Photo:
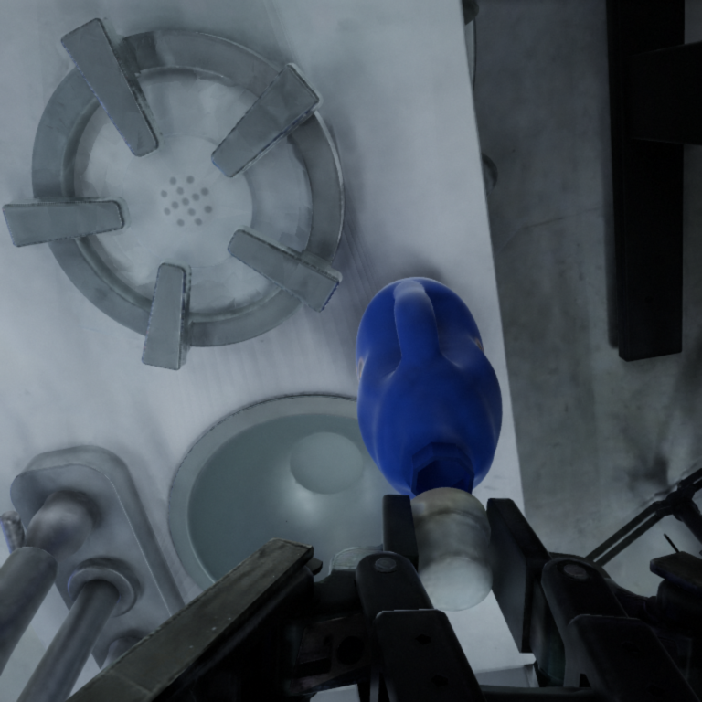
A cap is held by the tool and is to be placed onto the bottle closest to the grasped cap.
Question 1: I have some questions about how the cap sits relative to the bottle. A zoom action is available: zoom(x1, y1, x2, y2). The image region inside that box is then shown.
zoom(310, 430, 510, 630)
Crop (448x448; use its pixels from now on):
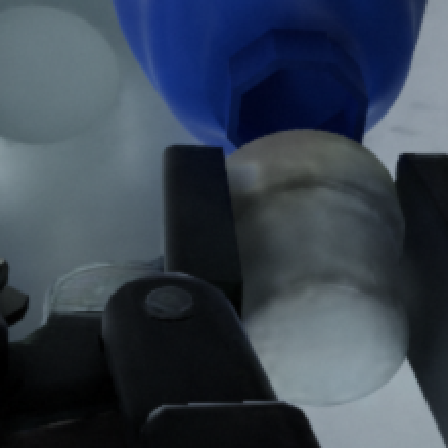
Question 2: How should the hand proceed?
Shift the cap 2 mm right and 4 mm to the near side. Then guide it straight on.
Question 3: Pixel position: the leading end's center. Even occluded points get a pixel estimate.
[299, 206]
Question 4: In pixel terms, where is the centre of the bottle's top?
[297, 119]
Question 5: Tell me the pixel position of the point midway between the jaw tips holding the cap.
[303, 223]
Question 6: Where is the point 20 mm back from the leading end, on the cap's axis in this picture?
[319, 323]
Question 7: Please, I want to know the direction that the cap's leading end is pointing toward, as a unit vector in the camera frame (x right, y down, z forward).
[0.03, -0.40, 0.92]
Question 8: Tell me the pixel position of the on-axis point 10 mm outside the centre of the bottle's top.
[306, 165]
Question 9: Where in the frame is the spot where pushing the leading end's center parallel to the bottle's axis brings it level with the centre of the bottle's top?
[288, 144]
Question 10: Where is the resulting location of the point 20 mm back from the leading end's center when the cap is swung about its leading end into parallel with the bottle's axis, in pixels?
[319, 321]
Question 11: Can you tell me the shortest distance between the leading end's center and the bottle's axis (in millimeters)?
4 mm
